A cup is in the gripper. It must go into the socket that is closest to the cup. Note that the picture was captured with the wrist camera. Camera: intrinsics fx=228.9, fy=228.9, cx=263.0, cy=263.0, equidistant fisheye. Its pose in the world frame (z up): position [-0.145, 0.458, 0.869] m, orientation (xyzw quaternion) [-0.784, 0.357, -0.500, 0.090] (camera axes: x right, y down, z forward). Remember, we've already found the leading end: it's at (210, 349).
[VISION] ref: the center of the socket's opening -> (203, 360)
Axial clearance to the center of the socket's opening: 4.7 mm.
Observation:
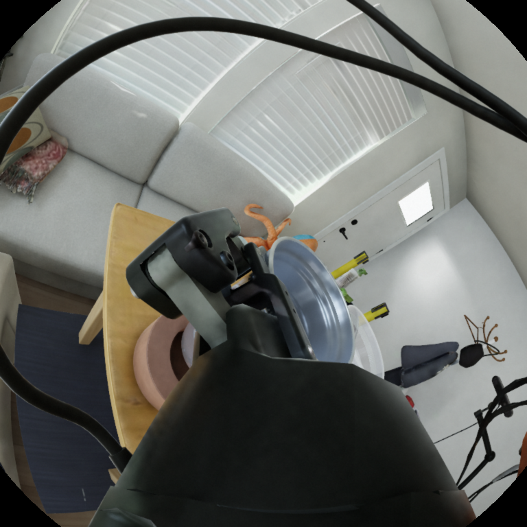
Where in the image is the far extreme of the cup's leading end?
(233, 340)
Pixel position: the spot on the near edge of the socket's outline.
(173, 372)
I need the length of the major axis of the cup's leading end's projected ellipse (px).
67 px
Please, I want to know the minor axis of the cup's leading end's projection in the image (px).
53 px
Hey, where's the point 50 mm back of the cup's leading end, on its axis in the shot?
(245, 335)
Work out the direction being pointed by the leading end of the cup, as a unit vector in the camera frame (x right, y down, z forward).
[-0.72, 0.48, 0.51]
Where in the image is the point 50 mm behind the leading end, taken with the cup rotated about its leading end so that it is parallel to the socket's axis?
(245, 333)
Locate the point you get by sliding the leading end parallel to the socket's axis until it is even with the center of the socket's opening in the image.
(208, 350)
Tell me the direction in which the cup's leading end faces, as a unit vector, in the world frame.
[0.03, 0.00, -1.00]
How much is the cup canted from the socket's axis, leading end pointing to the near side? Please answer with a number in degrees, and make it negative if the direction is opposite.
-1
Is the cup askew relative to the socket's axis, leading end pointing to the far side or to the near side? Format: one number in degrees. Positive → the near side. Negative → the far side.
-1
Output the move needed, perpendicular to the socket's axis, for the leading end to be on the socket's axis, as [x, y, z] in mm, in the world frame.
[-11.7, -1.2, 0.0]
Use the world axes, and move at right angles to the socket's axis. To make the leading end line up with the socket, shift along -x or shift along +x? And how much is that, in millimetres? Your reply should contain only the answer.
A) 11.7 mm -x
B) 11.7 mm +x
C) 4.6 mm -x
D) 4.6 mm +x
A
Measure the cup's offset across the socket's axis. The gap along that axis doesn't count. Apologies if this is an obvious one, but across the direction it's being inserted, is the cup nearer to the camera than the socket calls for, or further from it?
further
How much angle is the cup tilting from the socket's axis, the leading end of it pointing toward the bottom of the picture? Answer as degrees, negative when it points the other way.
-1
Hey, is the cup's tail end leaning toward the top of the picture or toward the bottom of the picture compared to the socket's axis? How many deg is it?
Down, 1°
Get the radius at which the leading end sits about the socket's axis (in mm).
11.8 mm
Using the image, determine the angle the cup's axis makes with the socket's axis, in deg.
2°
